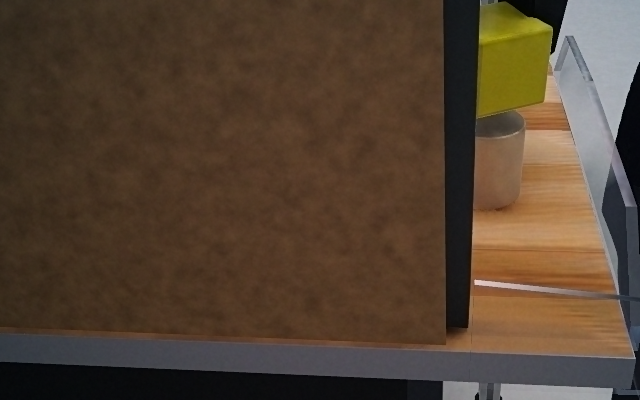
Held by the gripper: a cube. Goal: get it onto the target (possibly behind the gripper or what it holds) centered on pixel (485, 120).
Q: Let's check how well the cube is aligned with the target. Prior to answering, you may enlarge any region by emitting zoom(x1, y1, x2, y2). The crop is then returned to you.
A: zoom(360, 0, 570, 210)
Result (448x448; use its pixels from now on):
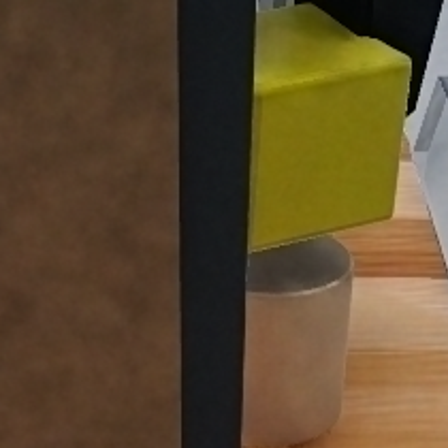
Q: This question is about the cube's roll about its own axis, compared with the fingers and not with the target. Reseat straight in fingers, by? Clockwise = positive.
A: +8°
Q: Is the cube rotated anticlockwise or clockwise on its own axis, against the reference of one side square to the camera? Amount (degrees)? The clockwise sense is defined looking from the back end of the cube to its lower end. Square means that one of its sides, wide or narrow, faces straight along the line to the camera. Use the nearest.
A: Anticlockwise, 34°
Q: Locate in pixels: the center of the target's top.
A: (268, 256)
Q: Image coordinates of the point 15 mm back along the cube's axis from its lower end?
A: (277, 121)
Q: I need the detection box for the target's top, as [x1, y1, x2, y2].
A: [183, 220, 353, 294]
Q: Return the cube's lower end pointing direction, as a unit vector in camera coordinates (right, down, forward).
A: [0.03, 0.85, 0.53]
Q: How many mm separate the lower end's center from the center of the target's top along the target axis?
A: 9.6 mm
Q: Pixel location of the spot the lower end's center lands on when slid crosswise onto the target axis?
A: (271, 204)
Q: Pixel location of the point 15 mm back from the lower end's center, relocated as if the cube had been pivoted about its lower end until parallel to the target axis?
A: (276, 120)
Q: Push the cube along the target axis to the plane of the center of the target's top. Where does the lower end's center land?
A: (268, 255)
